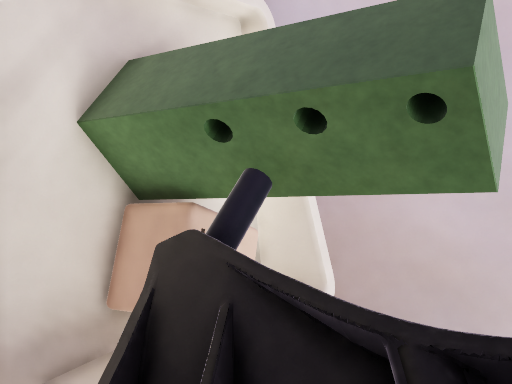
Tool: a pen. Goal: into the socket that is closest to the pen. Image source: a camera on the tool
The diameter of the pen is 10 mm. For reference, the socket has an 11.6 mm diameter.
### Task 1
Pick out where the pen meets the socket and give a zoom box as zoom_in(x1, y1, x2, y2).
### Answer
zoom_in(170, 80, 370, 280)
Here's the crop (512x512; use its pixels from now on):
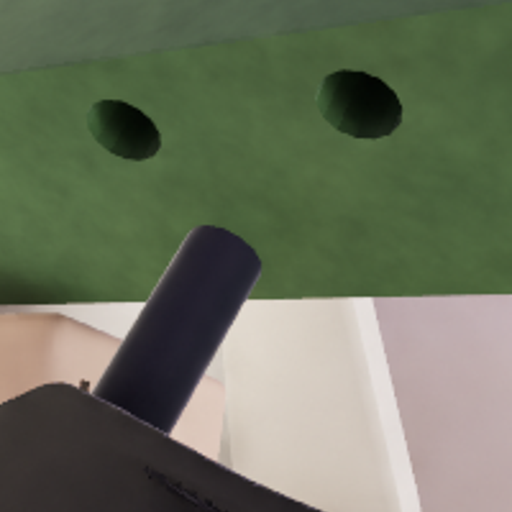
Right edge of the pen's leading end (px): (261,273)
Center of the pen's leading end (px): (224,253)
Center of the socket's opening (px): (358,105)

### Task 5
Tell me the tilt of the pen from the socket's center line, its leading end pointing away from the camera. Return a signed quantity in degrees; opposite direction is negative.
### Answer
-5

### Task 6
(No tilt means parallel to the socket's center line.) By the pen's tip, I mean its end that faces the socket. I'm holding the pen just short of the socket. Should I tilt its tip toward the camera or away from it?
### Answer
Away from the camera.

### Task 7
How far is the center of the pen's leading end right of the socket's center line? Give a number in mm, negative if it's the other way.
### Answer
-7

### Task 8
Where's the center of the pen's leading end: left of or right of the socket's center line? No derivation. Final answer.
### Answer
Left
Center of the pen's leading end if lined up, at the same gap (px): (291,255)
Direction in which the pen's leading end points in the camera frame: [0.43, -0.75, 0.50]

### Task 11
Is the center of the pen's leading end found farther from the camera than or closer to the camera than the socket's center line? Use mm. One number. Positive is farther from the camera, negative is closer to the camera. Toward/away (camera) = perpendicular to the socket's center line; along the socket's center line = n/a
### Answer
+5

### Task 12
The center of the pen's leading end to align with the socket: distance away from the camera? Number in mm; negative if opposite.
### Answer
-5
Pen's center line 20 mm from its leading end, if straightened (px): (160,383)
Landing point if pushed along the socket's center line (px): (295,107)

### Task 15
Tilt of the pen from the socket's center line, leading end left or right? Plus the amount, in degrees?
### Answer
Right, 4°
